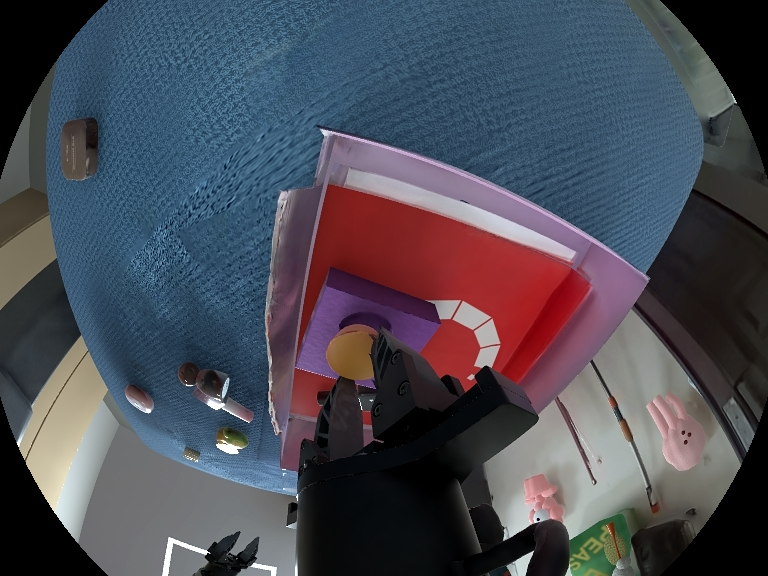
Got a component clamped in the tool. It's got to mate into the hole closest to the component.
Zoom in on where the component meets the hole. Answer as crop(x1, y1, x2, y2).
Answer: crop(270, 260, 410, 400)
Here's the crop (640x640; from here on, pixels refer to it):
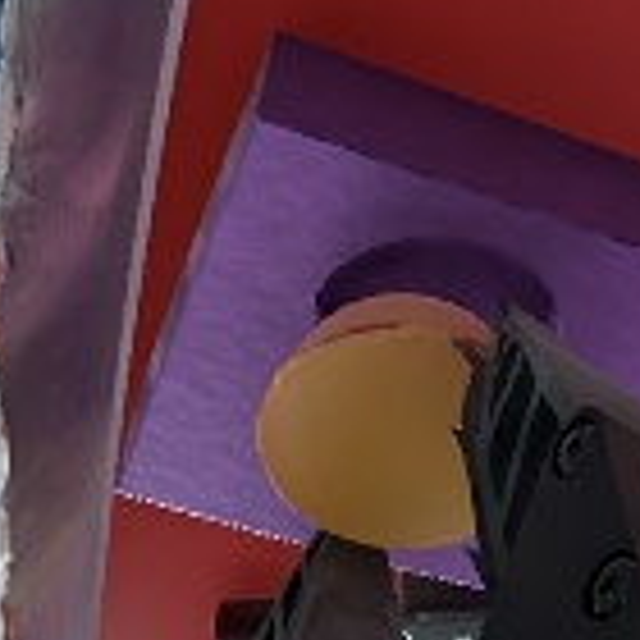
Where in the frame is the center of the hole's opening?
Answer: [434, 335]
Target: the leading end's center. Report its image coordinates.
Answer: [405, 377]
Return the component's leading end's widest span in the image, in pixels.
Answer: 209
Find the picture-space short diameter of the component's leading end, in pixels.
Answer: 168
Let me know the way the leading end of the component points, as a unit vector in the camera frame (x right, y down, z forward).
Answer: [-0.04, -0.41, 0.91]
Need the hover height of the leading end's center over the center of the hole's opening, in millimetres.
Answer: 9
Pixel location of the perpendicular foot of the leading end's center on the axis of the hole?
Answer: [434, 377]
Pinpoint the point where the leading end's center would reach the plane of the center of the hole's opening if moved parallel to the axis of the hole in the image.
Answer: [406, 335]
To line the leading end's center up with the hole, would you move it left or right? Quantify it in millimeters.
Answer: 4 mm right
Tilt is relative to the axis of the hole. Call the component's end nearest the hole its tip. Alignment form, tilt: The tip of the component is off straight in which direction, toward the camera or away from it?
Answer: The tip is off straight by 9° away from the camera.
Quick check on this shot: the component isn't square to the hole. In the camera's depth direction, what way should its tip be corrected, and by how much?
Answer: Toward the camera, 9°
